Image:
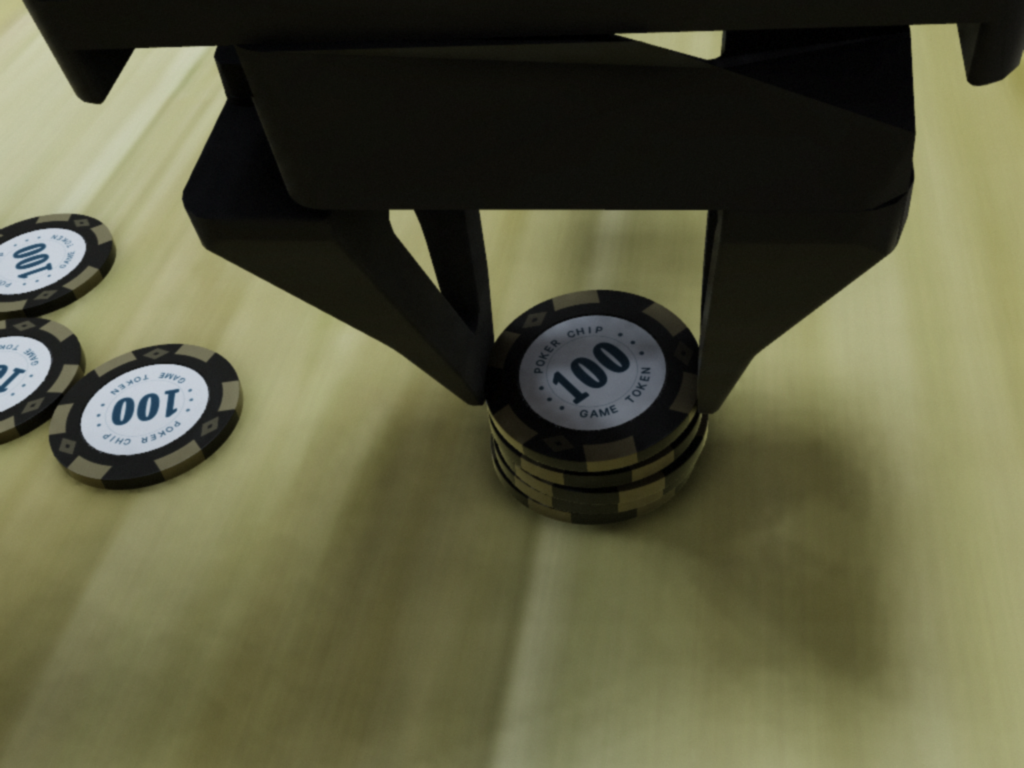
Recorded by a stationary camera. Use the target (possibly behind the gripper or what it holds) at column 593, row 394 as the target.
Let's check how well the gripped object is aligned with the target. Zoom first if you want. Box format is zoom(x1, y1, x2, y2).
zoom(420, 180, 840, 600)
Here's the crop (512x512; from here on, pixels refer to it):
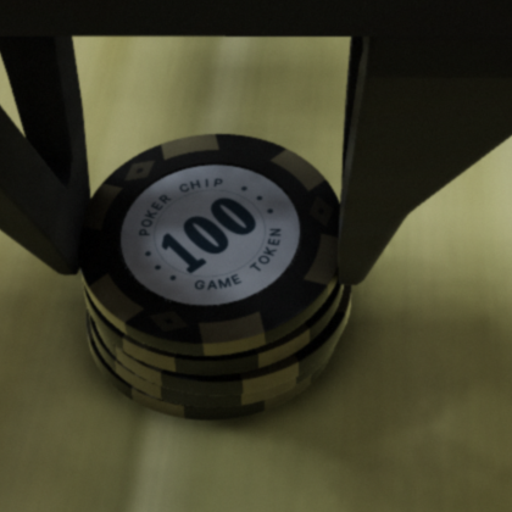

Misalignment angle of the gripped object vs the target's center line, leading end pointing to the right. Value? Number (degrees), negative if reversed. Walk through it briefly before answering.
Leading end at [211, 245]
10 mm back along its center line: [205, 203]
If it were straight, that would be at [207, 196]
The difference has a component of 2.5 px to the left
At about 6.87 px/mm, that's 2.5 / 6.87 = 0.4 mm
Its tail end leans asin(0.4 / 10) = 2° that way, so its leading end points to the right
Final answer: 2

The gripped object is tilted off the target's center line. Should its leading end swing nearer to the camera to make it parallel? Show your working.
If it were straight, the gripped object would be seen about 46° from end-on
It's seen about 38° from end-on
Its tail end leans 46 - 38 = 8° nearer to the camera, so its leading end points further from the camera
Final answer: yes

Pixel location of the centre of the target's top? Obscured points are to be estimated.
[211, 261]

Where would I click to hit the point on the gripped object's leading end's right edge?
[344, 234]

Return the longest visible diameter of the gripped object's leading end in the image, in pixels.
266 px

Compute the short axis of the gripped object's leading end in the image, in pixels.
208 px

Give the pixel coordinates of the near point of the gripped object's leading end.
[218, 356]

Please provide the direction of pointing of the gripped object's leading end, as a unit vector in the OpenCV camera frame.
[0.13, 0.61, 0.78]

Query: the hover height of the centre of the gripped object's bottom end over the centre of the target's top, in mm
3.7 mm

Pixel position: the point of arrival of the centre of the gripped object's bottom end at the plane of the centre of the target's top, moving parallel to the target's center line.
[212, 262]
